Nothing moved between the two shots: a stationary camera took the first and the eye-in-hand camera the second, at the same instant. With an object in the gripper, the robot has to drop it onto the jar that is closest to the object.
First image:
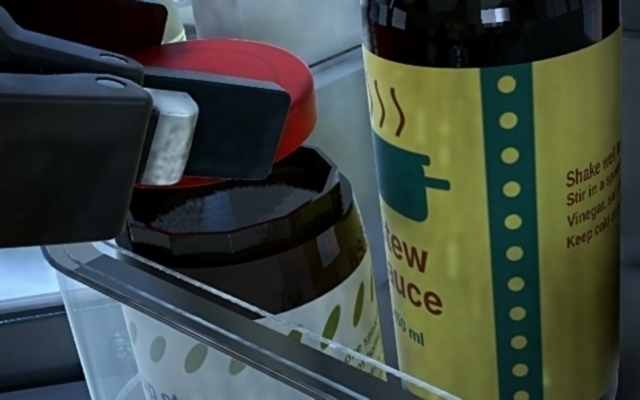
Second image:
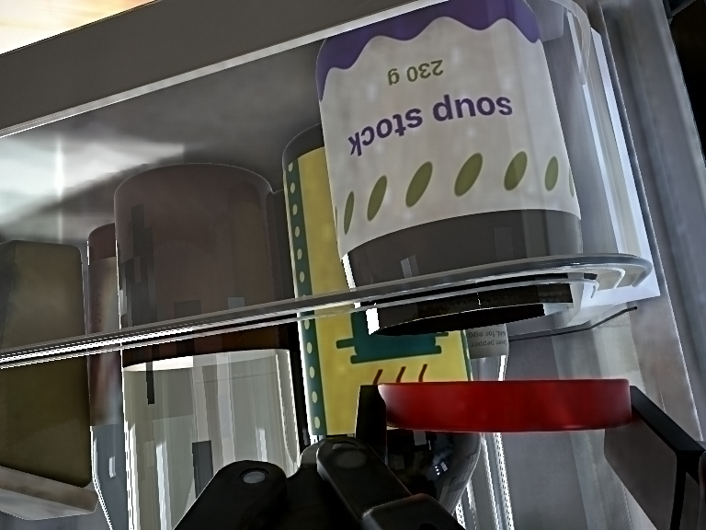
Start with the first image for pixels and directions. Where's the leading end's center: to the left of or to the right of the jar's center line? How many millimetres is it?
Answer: 6 mm left
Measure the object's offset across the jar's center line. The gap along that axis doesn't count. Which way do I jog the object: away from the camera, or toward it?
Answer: toward
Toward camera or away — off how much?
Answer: 2 mm away from the camera.
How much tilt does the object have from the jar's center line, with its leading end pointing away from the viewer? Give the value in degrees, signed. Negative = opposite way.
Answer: 5.0
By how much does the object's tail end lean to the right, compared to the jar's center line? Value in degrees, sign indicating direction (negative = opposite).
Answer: 2.1
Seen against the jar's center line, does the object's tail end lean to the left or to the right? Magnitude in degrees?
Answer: 2.1 deg right
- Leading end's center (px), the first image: (192, 124)
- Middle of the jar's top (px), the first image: (228, 181)
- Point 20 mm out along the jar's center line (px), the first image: (215, 111)
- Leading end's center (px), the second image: (497, 380)
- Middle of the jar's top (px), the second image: (470, 322)
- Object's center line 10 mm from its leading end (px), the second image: (499, 419)
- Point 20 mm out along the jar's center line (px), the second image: (481, 394)
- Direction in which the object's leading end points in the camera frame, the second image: [-0.02, -0.98, 0.20]
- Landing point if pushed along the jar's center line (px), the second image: (487, 318)
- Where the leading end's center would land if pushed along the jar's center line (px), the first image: (204, 183)
